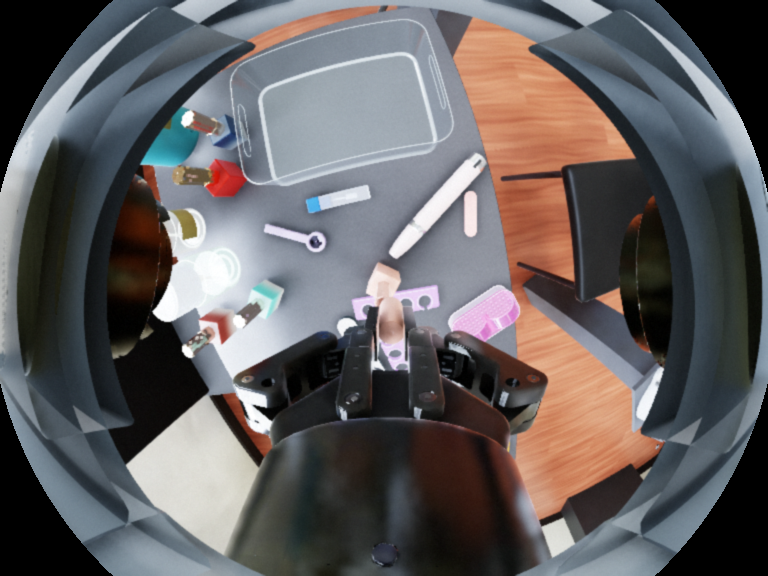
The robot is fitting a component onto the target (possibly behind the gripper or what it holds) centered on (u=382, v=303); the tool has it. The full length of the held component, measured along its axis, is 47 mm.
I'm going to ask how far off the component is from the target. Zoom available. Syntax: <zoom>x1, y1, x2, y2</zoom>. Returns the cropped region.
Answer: <zoom>340, 250, 440, 350</zoom>
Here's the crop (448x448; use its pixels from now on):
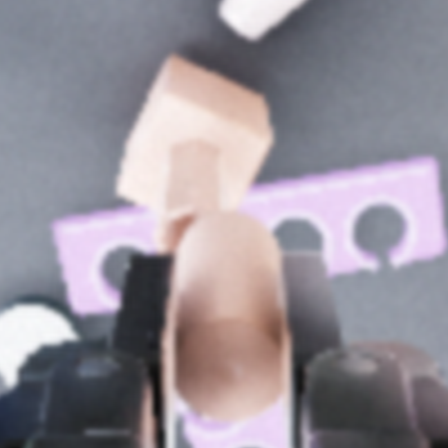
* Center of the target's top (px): (192, 240)
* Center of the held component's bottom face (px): (228, 258)
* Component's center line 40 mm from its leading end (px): (229, 352)
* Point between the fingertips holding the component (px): (229, 313)
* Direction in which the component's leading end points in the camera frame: [0.02, -0.27, 0.96]
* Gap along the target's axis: 4.2 mm
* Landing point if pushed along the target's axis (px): (228, 250)
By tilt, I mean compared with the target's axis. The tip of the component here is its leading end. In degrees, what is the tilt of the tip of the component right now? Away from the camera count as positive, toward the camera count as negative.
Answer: +2°
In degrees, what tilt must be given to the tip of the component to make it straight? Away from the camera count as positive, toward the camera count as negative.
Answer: -2°
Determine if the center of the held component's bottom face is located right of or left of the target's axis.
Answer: Right
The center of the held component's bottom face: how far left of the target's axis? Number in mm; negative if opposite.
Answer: -6.4
